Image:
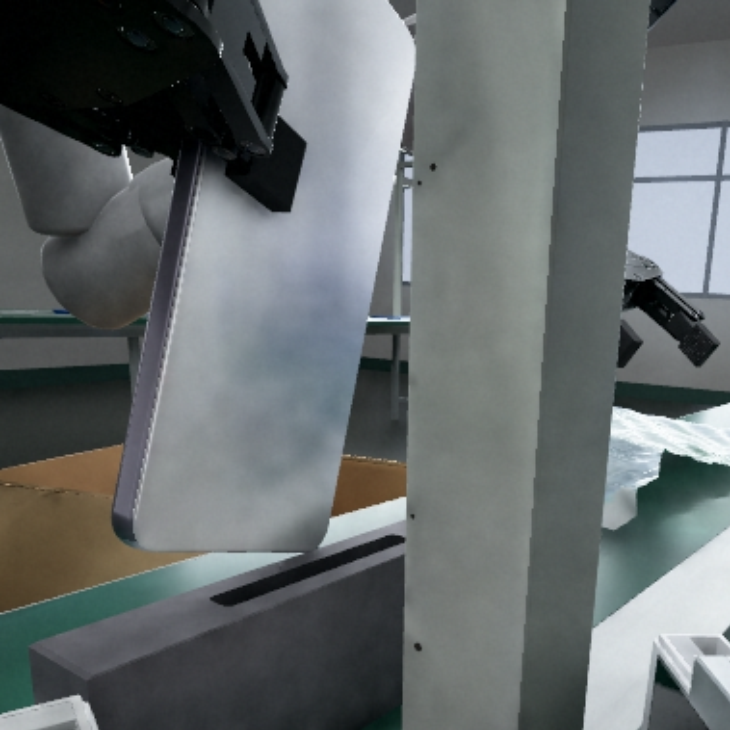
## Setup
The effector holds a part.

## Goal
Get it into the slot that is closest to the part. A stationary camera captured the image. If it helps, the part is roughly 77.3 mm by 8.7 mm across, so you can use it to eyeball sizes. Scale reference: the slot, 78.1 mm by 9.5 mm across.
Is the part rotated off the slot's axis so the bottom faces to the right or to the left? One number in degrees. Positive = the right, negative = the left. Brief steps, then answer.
Bottom at (231, 551)
50 mm back along its center line: (265, 375)
If it were straight, that would be at (225, 370)
The difference has a component of 37.9 px to the right
At about 3.9 px/mm, that's 37.9 / 3.9 = 9.7 mm
Its upper end leans asin(9.7 / 50) = 11° that way, so its bottom points to the left
Answer: -11

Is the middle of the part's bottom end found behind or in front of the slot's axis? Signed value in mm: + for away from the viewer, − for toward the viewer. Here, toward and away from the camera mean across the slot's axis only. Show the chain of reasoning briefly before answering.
Bottom at (231, 551), slot at (322, 565)
Gap along the axis ≈ 12.1 mm
Pushed straight in, it lands at (233, 591)
Its miss has a component of 22.3 px toward the viewer
Scale that way ≈ 1.24 px/mm
Offset = 22.3 / 1.24 = 18.0 mm
Answer: -18.0

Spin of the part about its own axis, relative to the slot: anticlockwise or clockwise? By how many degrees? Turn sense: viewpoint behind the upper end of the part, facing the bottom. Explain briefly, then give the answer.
Across its bottom, its midline runs from (220, 548) to (243, 554)
Matched to the slot, that would run from (221, 548) to (241, 554)
So it's rolled about 9° anticlockwise
Answer: 9° anticlockwise

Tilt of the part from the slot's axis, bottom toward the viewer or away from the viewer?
toward
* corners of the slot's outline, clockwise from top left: (205, 598), (392, 533), (413, 539), (228, 607)
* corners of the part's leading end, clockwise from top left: (115, 547), (296, 549), (317, 554), (141, 554)
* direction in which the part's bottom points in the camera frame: [-0.18, 0.98, -0.01]
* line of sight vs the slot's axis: 69°
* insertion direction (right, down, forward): [-0.06, 0.96, 0.26]
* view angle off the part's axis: 83°
